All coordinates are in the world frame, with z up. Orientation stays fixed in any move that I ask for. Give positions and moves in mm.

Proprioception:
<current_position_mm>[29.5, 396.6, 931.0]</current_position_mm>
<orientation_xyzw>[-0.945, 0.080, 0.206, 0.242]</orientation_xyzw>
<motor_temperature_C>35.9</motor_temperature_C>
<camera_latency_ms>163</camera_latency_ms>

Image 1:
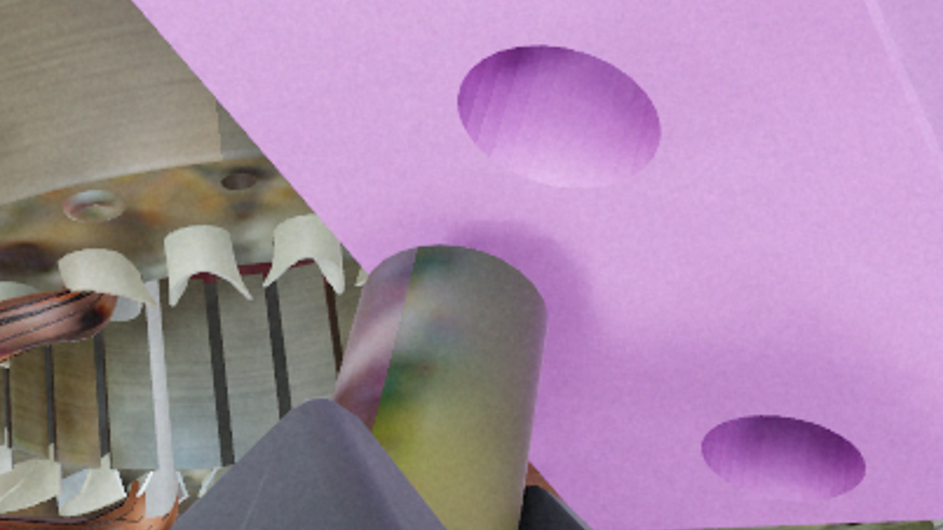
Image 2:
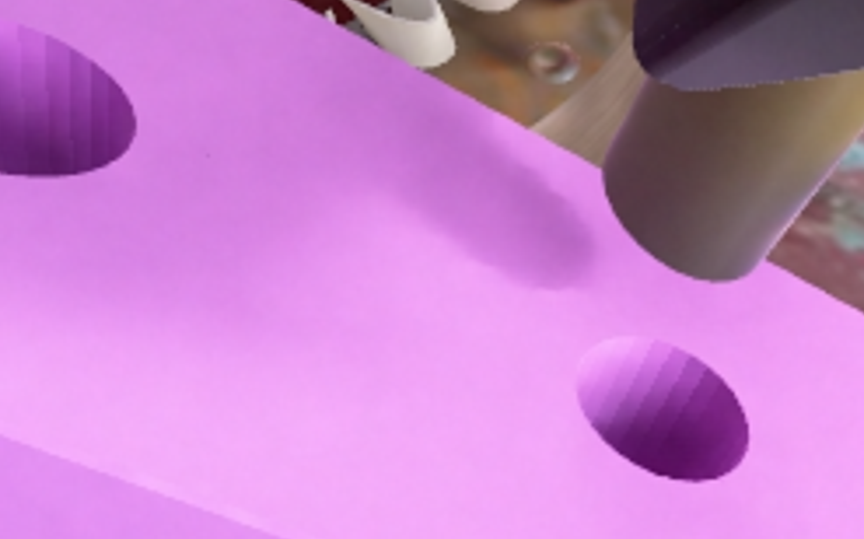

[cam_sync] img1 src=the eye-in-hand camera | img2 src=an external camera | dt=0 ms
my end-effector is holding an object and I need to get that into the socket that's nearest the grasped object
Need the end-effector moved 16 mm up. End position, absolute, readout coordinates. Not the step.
[29.5, 396.6, 947.0]
